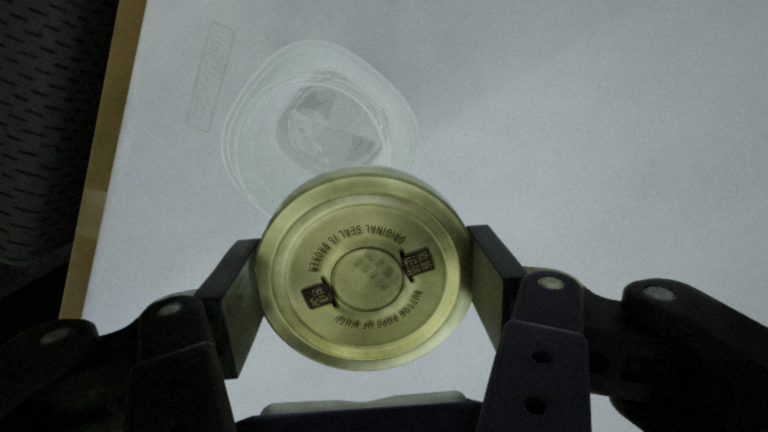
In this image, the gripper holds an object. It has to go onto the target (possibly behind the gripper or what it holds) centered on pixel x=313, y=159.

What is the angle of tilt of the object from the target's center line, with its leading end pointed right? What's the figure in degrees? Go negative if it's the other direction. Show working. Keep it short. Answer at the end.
Leading end at (366, 265)
10 mm back along its center line: (367, 281)
If it were straight, that would be at (367, 279)
The difference has a component of 0.3 px left
At about 3.41 px/mm, that's 0.3 / 3.41 = 0.1 mm
Its back end leans asin(0.1 / 10) = 1° that way, so its leading end points right
Final answer: 1
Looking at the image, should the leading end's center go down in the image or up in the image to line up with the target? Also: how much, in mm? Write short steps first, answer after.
Leading end at (366, 265), target at (313, 159)
Gap along the axis ≈ 26.3 mm
Pushed straight on, it lands at (365, 238)
Its miss has a component of 79.8 px down in the image
Scale that way ≈ 2.64 px/mm
Offset = 79.8 / 2.64 = 30.2 mm
Final answer: 30.2 mm up
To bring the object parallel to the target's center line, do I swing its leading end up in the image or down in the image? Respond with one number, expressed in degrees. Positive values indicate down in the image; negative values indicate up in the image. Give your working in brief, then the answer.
Leading end at (366, 265)
10 mm back along its center line: (367, 281)
If it were straight, that would be at (367, 279)
The difference has a component of 2.3 px down in the image
At about 3.12 px/mm, that's 2.3 / 3.12 = 0.7 mm
Its back end leans asin(0.7 / 10) = 4° that way, so its leading end points up in the image
Final answer: 4
